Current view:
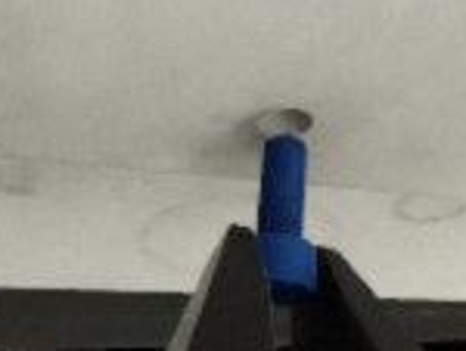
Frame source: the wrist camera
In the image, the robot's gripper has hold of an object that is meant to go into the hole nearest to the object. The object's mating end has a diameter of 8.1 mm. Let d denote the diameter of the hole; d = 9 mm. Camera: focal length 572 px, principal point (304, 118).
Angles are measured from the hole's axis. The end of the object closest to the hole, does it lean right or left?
It leans right.

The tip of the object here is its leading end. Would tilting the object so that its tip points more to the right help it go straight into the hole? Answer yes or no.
no

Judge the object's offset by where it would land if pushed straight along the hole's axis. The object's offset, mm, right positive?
-1 mm

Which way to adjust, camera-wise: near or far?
Near.

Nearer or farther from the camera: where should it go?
nearer

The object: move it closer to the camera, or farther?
Closer
